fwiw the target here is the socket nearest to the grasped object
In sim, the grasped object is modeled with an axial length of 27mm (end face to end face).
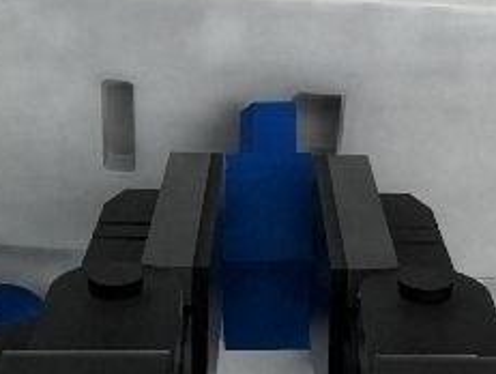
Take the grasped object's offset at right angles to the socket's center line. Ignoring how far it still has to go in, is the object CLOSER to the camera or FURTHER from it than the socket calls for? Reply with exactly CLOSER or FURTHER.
CLOSER
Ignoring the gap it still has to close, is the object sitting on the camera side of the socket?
Yes
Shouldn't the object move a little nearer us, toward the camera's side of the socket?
No
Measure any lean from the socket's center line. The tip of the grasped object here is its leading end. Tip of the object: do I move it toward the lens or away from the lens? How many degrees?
Away from the lens, 12°
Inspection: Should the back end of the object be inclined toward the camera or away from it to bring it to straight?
The back end should be inclined 12° toward the camera.
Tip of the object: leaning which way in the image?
Left
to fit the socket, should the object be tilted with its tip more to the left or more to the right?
right
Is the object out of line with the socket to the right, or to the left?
left
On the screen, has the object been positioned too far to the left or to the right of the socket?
It has been positioned too far to the left.
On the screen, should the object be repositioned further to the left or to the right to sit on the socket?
It should be repositioned further to the right.
